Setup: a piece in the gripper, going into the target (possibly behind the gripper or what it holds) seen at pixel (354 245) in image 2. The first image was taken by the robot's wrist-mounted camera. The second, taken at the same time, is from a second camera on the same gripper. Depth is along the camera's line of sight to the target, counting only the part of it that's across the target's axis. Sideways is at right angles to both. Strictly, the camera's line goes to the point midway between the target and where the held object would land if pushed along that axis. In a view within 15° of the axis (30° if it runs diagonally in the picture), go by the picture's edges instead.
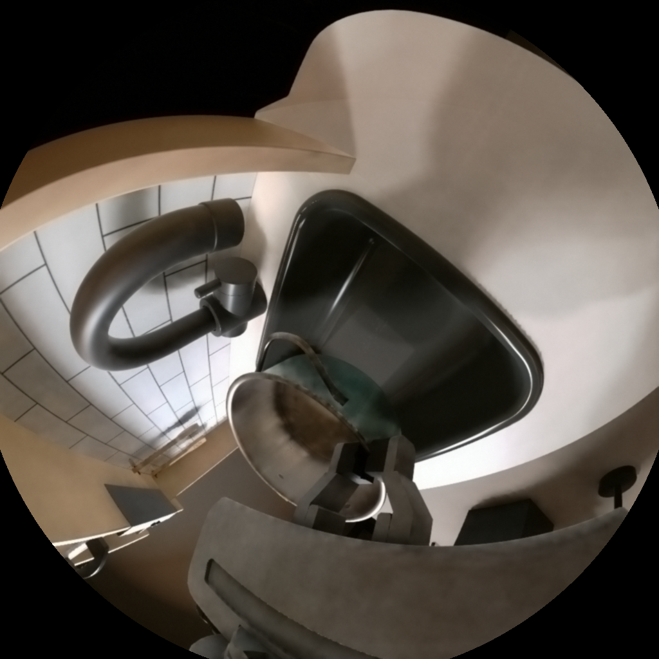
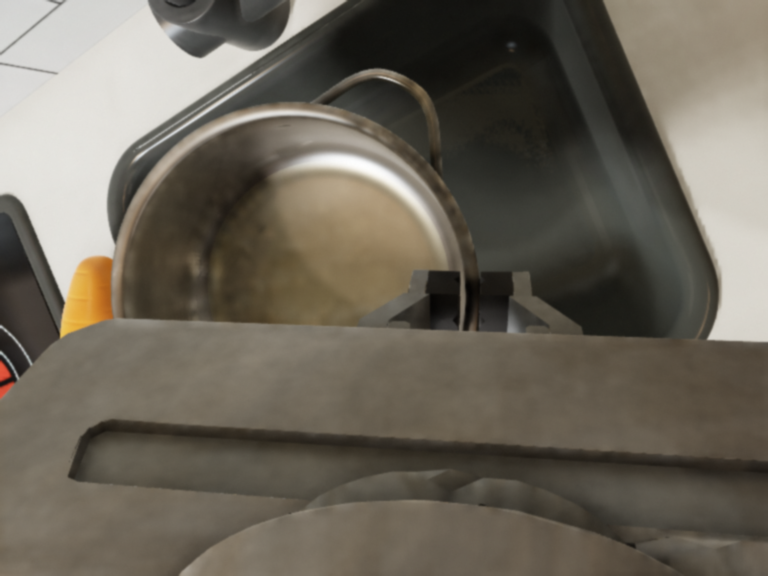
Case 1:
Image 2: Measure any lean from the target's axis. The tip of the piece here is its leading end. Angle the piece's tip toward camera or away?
toward

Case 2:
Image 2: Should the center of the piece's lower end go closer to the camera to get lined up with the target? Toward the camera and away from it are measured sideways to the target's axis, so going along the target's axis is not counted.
Yes

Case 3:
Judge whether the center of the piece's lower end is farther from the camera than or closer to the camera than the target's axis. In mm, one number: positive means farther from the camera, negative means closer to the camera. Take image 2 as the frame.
8

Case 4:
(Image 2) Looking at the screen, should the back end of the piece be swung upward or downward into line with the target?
downward

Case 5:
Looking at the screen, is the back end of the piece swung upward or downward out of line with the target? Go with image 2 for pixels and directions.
upward

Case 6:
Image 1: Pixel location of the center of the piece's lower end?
(333, 417)

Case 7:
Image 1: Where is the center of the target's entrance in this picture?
(341, 387)

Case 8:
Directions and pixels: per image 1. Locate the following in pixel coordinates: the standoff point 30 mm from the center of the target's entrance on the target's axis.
(317, 412)

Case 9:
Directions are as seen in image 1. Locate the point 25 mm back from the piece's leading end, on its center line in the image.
(315, 436)

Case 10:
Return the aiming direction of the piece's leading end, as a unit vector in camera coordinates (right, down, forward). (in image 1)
[0.51, -0.27, 0.82]

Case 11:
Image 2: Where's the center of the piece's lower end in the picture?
(326, 286)

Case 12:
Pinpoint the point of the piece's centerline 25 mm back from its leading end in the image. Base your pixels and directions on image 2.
(309, 290)

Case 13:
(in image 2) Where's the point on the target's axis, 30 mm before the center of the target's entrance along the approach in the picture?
(321, 254)

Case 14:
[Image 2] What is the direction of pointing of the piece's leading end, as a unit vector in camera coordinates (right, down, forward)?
[0.15, -0.07, 0.99]

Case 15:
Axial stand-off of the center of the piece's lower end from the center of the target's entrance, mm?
18 mm

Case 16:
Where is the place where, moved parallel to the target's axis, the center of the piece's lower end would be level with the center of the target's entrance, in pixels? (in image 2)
(346, 278)

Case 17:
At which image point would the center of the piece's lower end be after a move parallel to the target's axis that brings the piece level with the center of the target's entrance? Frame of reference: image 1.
(347, 402)
